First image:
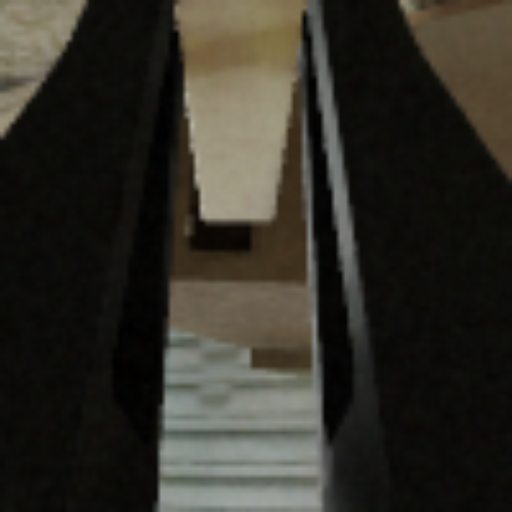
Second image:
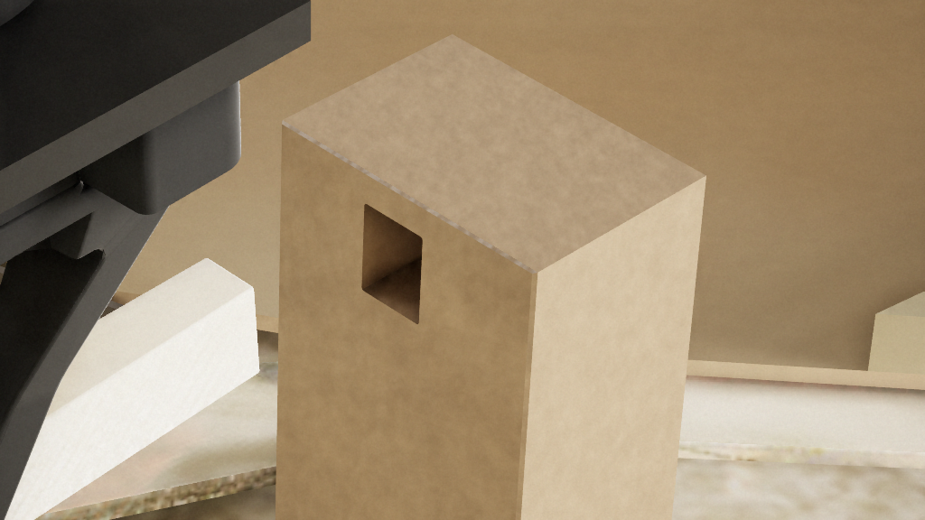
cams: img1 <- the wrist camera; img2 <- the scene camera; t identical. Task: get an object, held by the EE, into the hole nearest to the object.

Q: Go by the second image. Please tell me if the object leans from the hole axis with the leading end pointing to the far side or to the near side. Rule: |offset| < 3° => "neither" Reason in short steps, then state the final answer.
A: If it were straight, the object would be seen about 57° from end-on
It's seen about 58° from end-on
Its rear end leans 58 - 57 = 1° to the far side, so its leading end points to the near side
Answer: neither
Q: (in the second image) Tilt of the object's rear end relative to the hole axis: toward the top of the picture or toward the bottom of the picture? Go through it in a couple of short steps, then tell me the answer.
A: Leading end at [235, 313]
30 mm back along its center line: [85, 403]
If it were straight, that would be at [83, 396]
The difference has a component of 7.3 px toward the bottom of the picture
At about 6.89 px/mm, that's 7.3 / 6.89 = 1.1 mm
Its rear end leans asin(1.1 / 30) = 2° that way, so its leading end points toward the top of the picture
Answer: Down
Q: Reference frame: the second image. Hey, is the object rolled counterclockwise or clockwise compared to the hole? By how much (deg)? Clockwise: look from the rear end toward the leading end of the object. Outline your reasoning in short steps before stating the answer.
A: Across its leading end, its midline runs from [232, 270] to [238, 356]
Matched to the hole, that would run from [234, 271] to [236, 355]
So it's rolled about 3° counterclockwise
Answer: Counterclockwise, 3°
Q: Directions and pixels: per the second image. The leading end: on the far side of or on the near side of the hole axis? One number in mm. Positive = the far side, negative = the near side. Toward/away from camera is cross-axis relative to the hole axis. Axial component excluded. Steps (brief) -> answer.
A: The second image: leading end at [235, 313], hole at [391, 264]
The first image: leading end at [237, 176], hole at [222, 208]
Let g be the gap along the axis, d the offset away from the second image's camera, and s the offset downward in the second image
s ≈ -4.9 mm
In the second image it looks 24.1 mm out along the axis: 0.81 g + 0.58 d = 24.1
In the first image it looks 2.0 mm across the axis (right is positive): 0.69 d - 0.73 s = 2.0
Solving: g = 31.4 mm, d = -2.3 mm
Answer: -2.3
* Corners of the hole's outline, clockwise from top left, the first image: [190, 165], [257, 167], [255, 252], [186, 249]
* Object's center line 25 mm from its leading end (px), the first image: [239, 110]
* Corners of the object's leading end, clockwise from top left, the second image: [207, 255], [258, 284], [263, 371], [213, 341]
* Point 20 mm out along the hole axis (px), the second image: [298, 315]
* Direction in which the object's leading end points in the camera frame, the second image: [0.69, -0.43, 0.59]
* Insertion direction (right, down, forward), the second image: [0.70, -0.39, 0.60]
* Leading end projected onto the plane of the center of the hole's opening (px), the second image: [383, 232]
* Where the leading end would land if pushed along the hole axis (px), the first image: [232, 233]
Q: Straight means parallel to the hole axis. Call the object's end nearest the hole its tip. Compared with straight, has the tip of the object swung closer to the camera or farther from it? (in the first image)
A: closer
